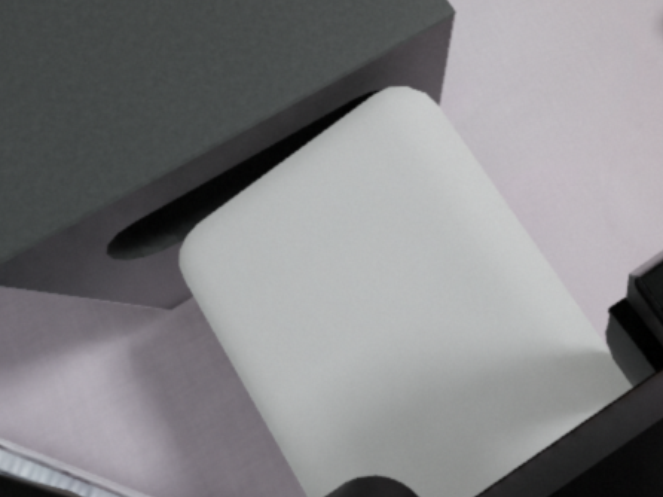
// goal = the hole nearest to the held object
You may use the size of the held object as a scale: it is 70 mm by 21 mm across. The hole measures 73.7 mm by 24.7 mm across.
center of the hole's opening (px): [263, 173]
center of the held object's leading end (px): [291, 159]
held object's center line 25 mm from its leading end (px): [348, 249]
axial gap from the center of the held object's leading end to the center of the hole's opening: 2.9 mm
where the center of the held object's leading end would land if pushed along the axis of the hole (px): [285, 149]
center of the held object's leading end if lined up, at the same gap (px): [269, 183]
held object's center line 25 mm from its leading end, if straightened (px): [349, 249]
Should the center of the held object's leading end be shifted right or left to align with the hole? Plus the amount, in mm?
left, 7.0 mm
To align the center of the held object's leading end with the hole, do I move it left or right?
left
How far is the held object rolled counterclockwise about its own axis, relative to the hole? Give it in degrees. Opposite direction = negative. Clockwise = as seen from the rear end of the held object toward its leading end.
19
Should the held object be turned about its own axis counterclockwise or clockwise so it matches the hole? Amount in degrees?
clockwise, 19°
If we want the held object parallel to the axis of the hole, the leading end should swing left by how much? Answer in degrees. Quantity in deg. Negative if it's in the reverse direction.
1
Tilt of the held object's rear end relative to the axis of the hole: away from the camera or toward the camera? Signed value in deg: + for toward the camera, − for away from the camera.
1
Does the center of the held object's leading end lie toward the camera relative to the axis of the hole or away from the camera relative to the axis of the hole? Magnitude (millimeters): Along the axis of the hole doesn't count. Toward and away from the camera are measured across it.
toward, 6.2 mm
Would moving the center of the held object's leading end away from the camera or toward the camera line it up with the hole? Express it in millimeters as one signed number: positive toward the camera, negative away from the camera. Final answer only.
-6.2
